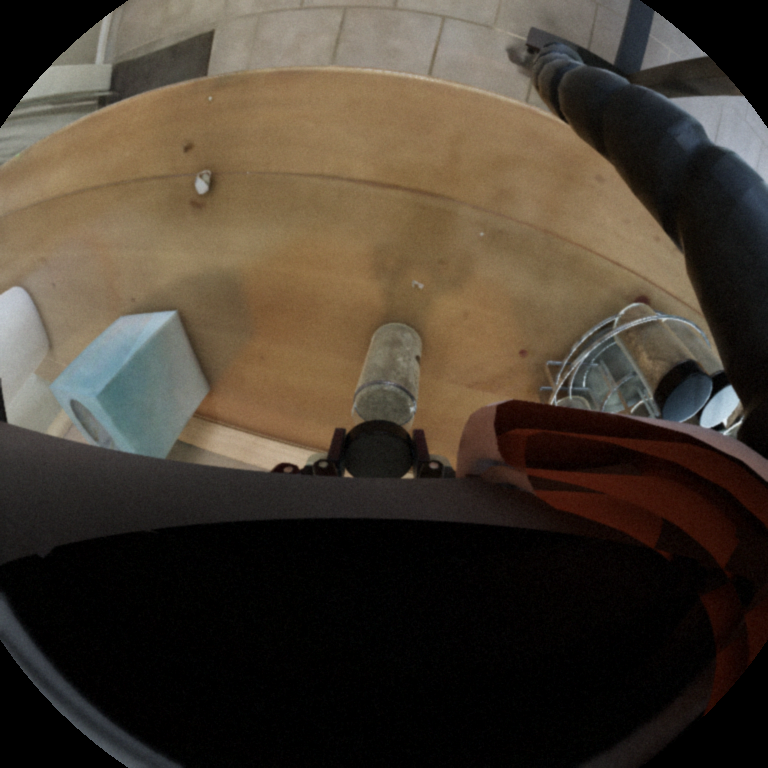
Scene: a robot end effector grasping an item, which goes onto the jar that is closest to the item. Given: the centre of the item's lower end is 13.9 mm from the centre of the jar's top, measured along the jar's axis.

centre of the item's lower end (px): (378, 447)
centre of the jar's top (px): (382, 418)
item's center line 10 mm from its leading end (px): (378, 457)
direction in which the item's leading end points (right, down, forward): [-0.02, -0.49, 0.87]
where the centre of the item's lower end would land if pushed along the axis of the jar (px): (381, 431)
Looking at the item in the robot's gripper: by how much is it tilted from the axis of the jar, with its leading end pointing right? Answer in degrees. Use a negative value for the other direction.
-8
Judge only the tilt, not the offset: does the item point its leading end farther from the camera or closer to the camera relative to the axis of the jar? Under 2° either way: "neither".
farther
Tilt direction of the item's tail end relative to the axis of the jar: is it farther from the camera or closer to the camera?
closer
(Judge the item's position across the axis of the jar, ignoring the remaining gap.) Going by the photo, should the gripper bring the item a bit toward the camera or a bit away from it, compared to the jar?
A bit toward the camera, 12.8 mm.
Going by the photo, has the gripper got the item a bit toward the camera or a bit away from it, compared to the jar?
A bit away from the camera, 12.8 mm.
